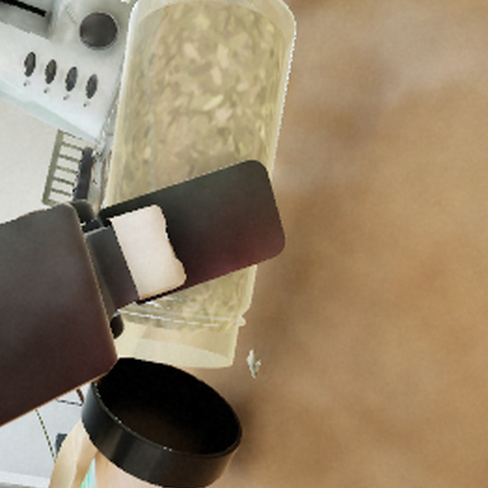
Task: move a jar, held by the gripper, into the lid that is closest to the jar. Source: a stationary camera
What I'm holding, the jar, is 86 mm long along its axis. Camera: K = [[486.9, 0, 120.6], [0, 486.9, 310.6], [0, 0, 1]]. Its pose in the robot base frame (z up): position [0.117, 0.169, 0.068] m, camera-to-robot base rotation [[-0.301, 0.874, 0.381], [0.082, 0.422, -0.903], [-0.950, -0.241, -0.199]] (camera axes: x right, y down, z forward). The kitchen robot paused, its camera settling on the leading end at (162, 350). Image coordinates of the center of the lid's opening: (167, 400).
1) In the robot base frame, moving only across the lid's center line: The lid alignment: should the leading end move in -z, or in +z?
-z
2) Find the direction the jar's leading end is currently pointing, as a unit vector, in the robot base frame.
[0.94, 0.33, -0.12]
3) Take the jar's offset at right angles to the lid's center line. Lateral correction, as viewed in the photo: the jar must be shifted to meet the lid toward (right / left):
Right
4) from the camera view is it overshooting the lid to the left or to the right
to the left
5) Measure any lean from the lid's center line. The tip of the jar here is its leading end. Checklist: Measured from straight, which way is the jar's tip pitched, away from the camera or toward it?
The tip is pitched 15° toward the camera.
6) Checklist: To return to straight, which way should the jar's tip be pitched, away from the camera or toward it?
The tip should be pitched 15° away from the camera.
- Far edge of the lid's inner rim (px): (179, 369)
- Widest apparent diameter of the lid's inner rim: 151 px
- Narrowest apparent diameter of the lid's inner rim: 76 px
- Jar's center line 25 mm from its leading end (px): (176, 259)
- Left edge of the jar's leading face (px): (95, 339)
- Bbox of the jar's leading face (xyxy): [93, 337, 232, 367]
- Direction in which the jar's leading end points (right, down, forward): [-0.14, 0.99, 0.09]
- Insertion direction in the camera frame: [-0.31, 0.87, 0.38]
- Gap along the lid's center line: 13.8 mm
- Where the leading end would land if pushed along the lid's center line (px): (145, 391)
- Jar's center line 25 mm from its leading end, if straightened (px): (196, 267)
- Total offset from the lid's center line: 6.7 mm
